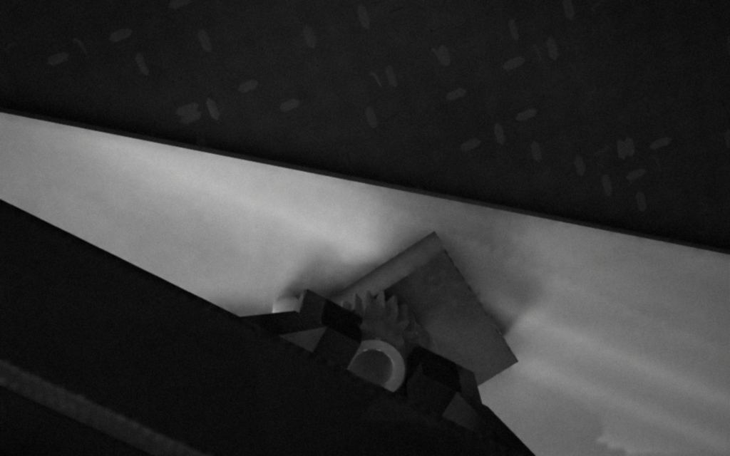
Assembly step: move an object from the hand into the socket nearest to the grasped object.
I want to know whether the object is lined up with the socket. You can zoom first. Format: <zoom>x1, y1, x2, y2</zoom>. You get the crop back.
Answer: <zoom>220, 186, 490, 456</zoom>
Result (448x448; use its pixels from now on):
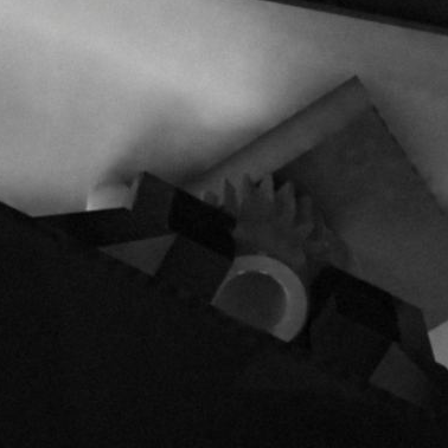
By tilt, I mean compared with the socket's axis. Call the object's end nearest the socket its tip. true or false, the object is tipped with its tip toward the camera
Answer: false
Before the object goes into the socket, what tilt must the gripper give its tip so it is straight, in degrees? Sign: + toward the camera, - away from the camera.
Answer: +2°
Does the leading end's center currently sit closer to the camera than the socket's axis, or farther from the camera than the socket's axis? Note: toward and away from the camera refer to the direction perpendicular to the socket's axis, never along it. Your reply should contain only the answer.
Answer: Closer
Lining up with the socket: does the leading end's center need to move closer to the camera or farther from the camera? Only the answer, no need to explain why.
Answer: Farther
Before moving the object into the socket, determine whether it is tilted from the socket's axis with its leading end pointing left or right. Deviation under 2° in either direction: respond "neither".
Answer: Right
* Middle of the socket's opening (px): (285, 290)
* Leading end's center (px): (253, 242)
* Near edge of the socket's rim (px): (269, 221)
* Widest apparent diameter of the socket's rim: 155 px
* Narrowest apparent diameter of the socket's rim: 138 px
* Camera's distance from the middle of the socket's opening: 19.6 cm
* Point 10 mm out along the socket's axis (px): (293, 321)
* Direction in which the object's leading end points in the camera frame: [0.01, -0.28, 0.96]
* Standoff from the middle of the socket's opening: 2.8 mm
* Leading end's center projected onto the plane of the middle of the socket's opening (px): (251, 235)
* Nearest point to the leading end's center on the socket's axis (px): (287, 298)
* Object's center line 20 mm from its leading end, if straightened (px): (266, 304)
